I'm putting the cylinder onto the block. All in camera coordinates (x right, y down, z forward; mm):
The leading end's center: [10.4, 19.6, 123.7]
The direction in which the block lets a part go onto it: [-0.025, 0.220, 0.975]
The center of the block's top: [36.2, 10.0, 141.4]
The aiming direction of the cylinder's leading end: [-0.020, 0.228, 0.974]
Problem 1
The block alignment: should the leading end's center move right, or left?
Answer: right

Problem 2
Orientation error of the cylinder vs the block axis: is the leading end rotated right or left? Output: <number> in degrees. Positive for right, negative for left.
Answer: 0.3

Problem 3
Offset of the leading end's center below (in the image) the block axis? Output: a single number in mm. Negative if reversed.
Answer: 13

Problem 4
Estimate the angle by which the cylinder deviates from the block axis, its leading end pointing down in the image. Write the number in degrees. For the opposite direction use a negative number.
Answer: 0.5
